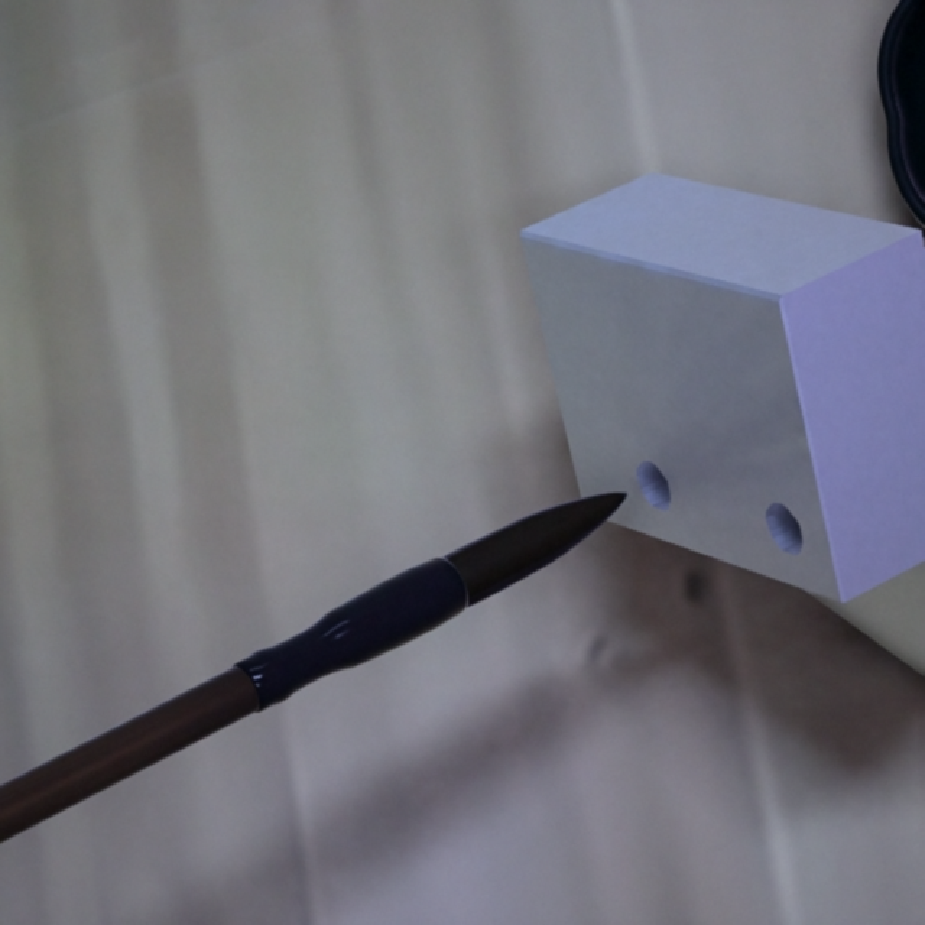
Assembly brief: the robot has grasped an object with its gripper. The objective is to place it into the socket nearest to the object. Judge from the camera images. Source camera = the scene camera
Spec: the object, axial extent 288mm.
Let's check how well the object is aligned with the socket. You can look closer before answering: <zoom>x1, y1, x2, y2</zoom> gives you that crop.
<zoom>480, 330, 760, 610</zoom>
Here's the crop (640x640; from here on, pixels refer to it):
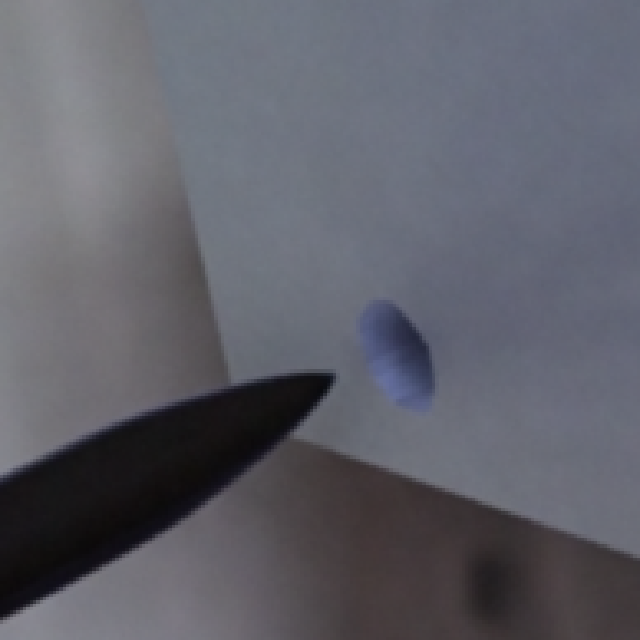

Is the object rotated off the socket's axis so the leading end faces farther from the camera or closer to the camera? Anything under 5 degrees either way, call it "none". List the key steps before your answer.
If it were straight, the object would be seen about 61° from end-on
It's seen about 60° from end-on
Its rear end leans 61 - 60 = 1° closer to the camera, so its leading end points farther from the camera
=> none

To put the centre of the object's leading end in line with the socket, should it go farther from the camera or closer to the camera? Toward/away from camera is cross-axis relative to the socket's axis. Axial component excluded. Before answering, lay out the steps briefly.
Leading end at (335, 375), socket at (397, 355)
Gap along the axis ≈ 1.4 mm
Pushed straight in, it lands at (351, 367)
Its miss has a component of 46.8 px farther from the camera
Scale that way ≈ 7.1 px/mm
Offset = 46.8 / 7.1 = 6.6 mm
=> closer

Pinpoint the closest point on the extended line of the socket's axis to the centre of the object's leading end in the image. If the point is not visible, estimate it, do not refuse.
(381, 363)
